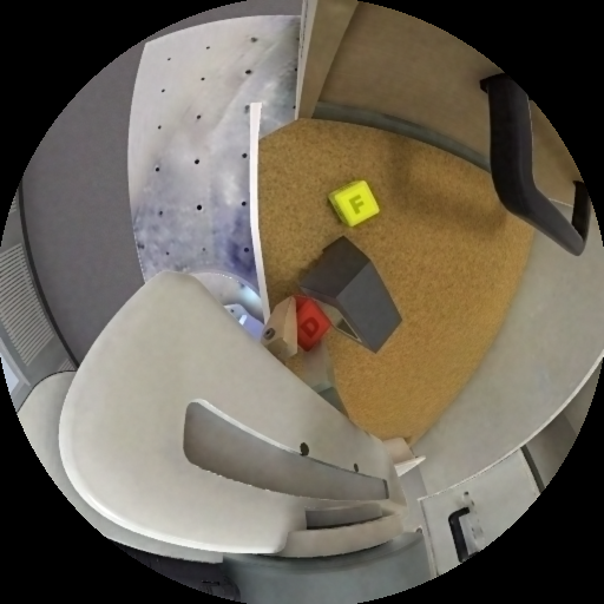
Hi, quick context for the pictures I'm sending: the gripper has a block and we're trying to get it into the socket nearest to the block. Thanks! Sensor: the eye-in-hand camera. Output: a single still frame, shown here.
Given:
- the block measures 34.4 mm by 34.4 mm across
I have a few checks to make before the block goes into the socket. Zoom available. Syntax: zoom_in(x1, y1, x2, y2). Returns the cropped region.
zoom_in(270, 250, 390, 370)
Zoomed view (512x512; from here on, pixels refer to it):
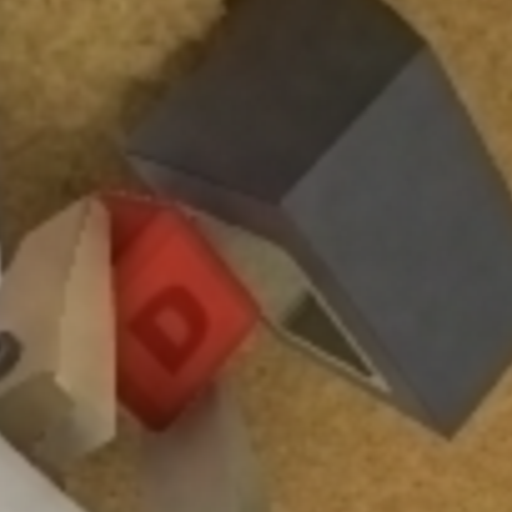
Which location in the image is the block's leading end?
(183, 246)
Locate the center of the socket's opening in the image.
(279, 295)
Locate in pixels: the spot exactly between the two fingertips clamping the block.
(125, 291)
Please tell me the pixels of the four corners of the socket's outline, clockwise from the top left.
(183, 211), (283, 255), (380, 383), (276, 325)
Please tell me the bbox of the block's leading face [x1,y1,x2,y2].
[102, 183, 270, 313]
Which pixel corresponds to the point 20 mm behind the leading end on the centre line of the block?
(120, 316)
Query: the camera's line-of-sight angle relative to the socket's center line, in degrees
78°
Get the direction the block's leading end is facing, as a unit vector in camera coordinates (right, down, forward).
[0.66, -0.71, 0.25]
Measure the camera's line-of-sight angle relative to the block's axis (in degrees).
75°
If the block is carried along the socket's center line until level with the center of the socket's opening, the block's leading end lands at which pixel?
(204, 224)
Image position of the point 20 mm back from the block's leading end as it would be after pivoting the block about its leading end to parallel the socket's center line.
(117, 314)
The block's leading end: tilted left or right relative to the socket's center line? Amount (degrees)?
Left, 3°
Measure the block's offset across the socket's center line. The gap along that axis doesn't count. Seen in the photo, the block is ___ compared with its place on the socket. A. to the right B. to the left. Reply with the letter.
B
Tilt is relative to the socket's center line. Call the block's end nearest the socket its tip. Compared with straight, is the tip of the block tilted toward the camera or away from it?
The tip is tilted 5° away from the camera.
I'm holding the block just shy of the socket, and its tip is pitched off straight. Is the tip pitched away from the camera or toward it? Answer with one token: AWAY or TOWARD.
AWAY
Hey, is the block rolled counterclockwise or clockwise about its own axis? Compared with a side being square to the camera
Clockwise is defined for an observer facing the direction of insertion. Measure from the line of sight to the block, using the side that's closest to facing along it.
Clockwise
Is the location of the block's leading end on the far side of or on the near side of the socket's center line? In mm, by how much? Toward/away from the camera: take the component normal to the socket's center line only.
Unclear from this view: probably between 15.0 mm to the near side and 5.0 mm to the far side. A closer look or another angle would help.
